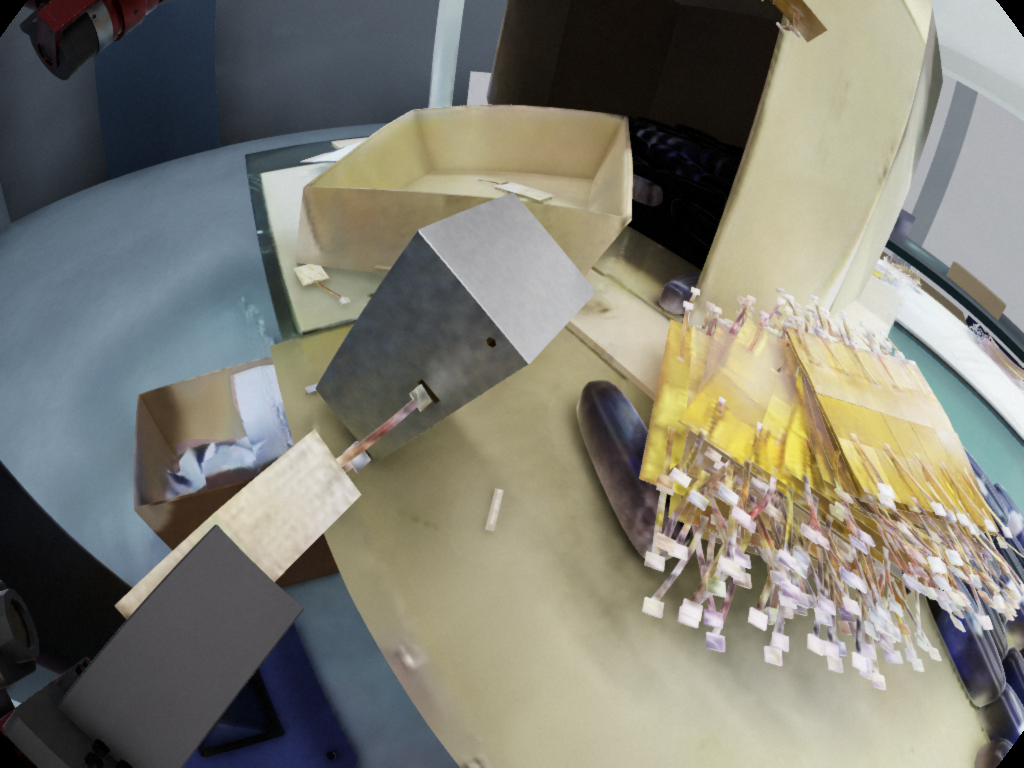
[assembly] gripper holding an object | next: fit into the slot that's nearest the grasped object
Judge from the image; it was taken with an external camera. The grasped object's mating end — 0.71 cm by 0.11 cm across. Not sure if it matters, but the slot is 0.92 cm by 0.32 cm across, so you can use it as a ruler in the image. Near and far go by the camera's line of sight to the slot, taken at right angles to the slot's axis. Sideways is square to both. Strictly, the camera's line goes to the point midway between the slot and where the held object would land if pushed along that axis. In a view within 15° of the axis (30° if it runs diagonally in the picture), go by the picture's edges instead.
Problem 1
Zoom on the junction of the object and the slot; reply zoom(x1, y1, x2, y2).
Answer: zoom(380, 360, 480, 460)
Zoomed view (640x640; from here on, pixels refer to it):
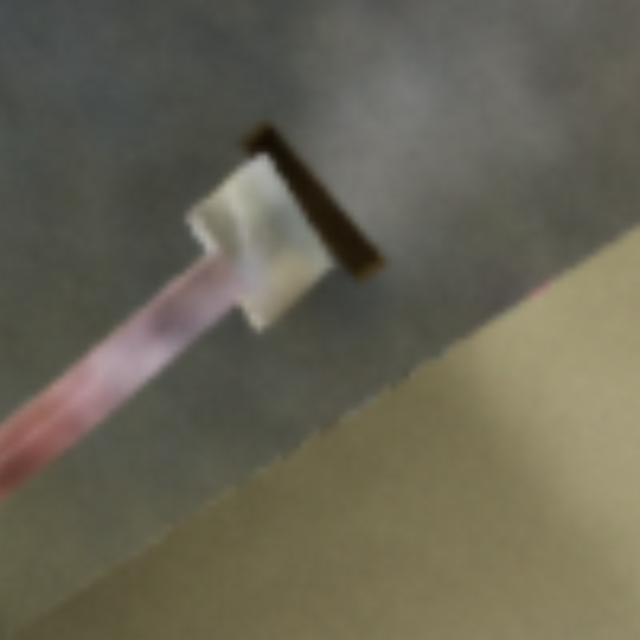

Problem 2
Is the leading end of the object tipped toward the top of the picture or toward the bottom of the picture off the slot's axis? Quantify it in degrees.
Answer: down, 1 degree

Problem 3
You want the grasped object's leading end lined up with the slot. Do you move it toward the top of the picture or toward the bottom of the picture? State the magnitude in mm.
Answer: down, 0.3 mm

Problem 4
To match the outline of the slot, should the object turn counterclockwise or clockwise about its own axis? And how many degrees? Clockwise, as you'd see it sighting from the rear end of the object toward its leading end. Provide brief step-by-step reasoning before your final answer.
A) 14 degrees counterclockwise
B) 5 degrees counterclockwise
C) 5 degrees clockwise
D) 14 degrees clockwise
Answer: Across its leading end, its midline runs from [262, 154] to [328, 266]
Matched to the slot, that would run from [254, 159] to [337, 261]
So it's rolled about 14° clockwise
Answer: A
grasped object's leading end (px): [295, 210]
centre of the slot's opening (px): [313, 201]
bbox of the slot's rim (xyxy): [244, 125, 382, 277]
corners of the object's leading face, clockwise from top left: [256, 156], [268, 152], [334, 264], [322, 268]
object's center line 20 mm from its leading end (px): [54, 414]
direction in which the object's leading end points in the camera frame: [0.46, -0.48, 0.75]
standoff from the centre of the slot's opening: 1.1 mm
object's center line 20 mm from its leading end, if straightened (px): [47, 433]
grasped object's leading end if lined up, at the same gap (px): [300, 213]
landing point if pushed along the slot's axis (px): [308, 199]
